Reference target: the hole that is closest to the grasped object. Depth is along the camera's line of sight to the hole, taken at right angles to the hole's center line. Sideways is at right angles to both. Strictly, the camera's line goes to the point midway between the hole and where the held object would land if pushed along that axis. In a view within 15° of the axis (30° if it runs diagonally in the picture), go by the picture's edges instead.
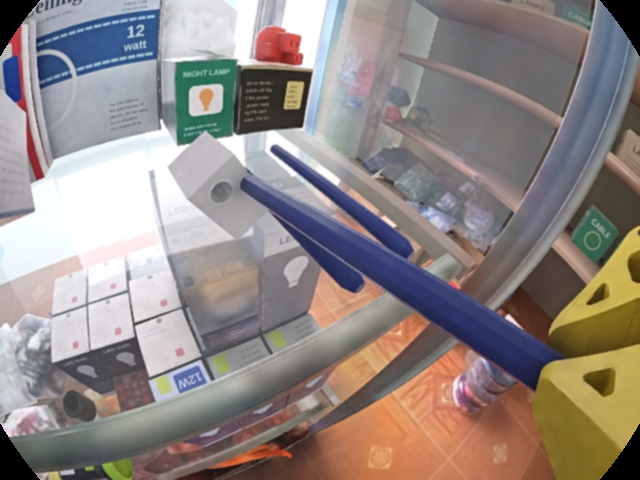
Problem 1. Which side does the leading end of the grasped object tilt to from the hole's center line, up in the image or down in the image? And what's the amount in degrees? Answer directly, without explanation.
6 degrees down

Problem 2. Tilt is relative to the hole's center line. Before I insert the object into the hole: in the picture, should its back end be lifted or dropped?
Dropped

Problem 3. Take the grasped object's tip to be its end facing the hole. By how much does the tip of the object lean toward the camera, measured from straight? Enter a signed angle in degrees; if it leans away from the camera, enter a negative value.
-7°

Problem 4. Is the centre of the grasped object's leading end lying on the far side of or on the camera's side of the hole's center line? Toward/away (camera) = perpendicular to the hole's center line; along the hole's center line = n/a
Far side

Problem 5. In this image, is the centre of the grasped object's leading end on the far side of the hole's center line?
Yes
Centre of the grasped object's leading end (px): [248, 183]
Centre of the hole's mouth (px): [221, 192]
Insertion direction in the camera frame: [-0.66, -0.58, 0.47]
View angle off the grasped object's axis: 36 degrees
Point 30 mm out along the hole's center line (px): [262, 236]
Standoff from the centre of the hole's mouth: 2 mm
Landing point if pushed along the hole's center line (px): [246, 181]
